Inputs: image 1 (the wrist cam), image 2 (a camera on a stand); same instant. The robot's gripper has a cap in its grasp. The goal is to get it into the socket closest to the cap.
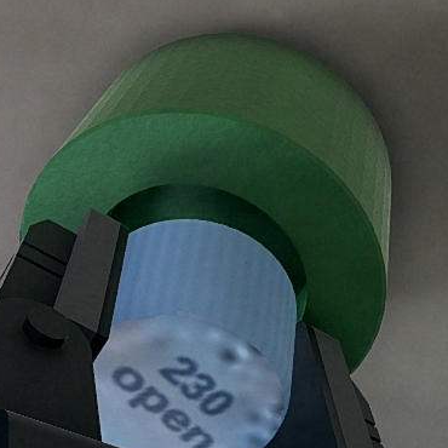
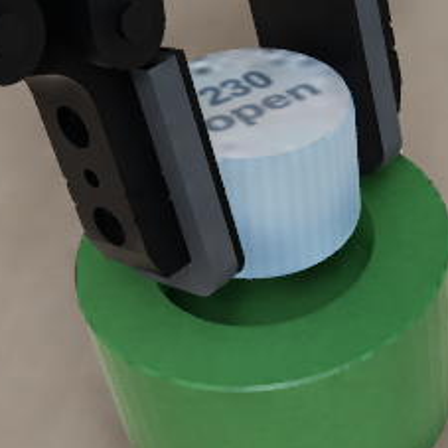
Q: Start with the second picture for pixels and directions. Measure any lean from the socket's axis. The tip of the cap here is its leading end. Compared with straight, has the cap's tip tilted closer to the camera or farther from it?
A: Closer to the camera.

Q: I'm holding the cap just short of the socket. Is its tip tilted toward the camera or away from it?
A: Toward the camera.

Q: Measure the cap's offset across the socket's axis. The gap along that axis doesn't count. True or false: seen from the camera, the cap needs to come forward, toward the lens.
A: True

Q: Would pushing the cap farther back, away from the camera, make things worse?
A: Yes

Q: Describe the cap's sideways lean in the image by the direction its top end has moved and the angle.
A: Right, 5°

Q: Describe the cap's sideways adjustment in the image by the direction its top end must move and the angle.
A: Left, 5°
